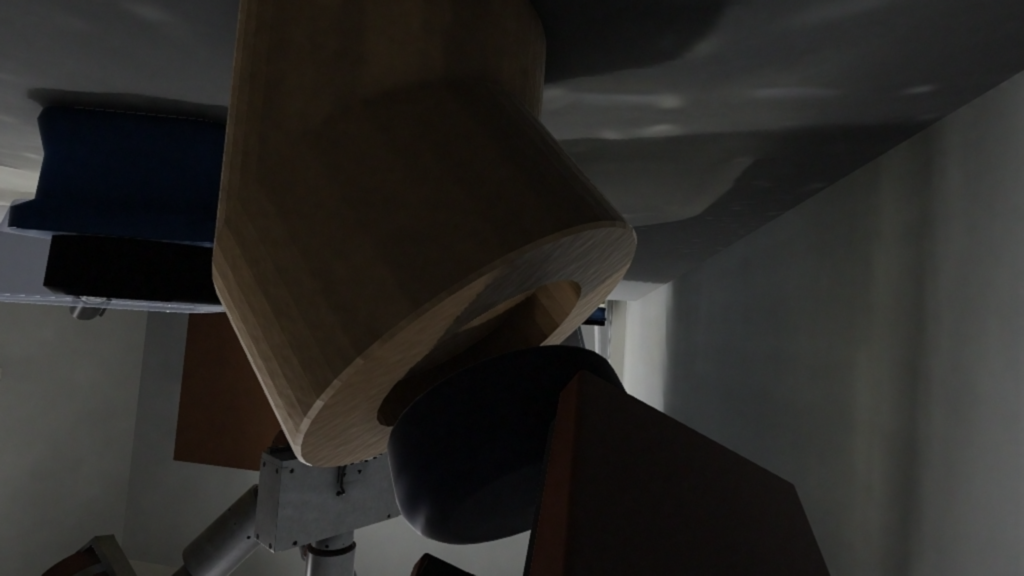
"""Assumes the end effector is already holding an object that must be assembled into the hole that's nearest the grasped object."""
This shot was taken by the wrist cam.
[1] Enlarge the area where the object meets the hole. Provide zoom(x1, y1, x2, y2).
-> zoom(300, 136, 740, 576)
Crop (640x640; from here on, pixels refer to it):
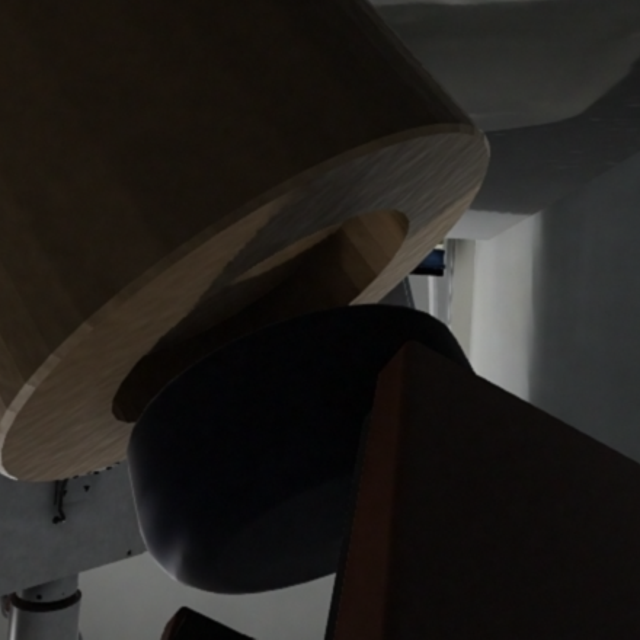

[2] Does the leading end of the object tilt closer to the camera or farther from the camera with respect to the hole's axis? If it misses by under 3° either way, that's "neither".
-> farther

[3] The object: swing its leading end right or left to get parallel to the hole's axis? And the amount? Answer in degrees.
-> 12° left
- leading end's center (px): [298, 409]
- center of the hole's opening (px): [269, 321]
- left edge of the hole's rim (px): [121, 421]
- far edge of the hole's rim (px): [287, 352]
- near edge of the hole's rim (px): [242, 274]
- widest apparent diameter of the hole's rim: 353 px
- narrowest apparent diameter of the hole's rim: 89 px
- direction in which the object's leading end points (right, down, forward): [-0.33, -0.71, 0.63]
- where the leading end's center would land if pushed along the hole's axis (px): [250, 335]
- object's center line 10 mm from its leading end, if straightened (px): [356, 498]
